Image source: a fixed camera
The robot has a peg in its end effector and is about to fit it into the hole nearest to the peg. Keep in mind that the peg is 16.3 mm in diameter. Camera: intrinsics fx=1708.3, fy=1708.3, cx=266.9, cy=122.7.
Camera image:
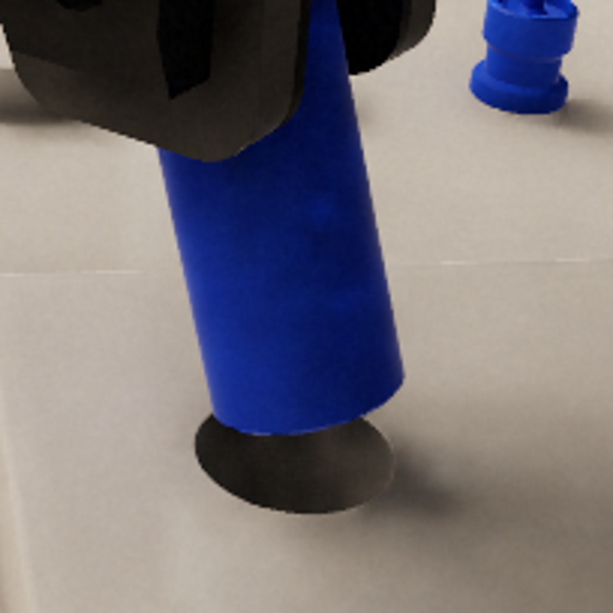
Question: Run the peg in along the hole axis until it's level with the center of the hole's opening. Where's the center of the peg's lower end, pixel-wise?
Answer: (301, 451)

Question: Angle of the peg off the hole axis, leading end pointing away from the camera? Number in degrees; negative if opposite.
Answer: -10

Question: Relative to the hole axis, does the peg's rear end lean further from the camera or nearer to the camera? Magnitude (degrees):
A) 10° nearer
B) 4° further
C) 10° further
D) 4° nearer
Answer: C

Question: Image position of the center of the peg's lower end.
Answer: (309, 395)

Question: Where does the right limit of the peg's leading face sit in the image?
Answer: (405, 380)

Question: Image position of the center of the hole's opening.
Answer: (294, 450)

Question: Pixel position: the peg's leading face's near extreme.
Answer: (298, 436)

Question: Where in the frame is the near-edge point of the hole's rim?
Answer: (286, 511)

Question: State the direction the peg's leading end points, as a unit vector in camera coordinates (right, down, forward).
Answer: [0.19, 0.96, 0.22]

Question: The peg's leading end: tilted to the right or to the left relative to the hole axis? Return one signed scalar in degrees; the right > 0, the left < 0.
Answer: +18

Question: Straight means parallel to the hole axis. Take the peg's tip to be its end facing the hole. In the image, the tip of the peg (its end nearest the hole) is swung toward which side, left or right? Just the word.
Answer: right
